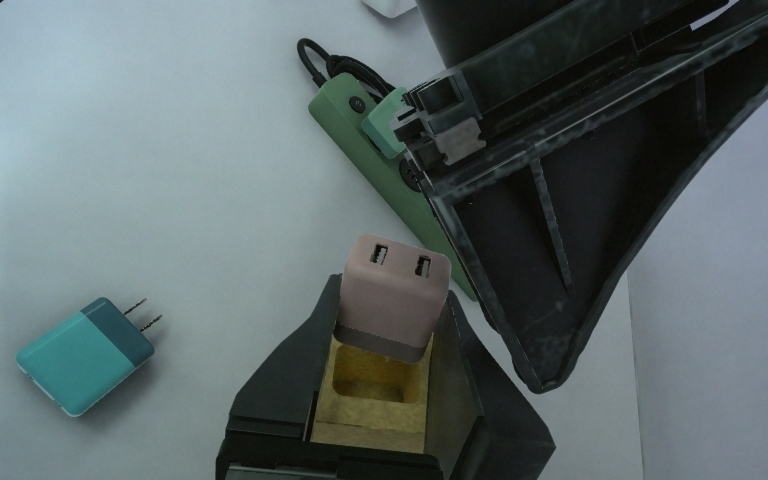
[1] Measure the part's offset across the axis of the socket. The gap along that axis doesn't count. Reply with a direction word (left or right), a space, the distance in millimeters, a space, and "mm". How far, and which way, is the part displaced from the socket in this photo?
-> left 4.0 mm

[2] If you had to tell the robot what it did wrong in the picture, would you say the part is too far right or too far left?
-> I'd say it's too far left.

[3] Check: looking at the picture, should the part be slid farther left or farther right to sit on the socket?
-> Farther right

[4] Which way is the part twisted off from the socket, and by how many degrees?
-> Clockwise, 11°

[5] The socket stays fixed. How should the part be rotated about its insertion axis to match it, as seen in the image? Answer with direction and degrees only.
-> counterclockwise 11 degrees

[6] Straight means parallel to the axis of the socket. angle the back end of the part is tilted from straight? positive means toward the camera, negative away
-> -3°

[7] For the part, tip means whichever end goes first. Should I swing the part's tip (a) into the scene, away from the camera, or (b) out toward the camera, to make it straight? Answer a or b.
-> a

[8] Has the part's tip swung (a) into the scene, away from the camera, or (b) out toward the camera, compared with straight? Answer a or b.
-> b

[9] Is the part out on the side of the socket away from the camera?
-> No
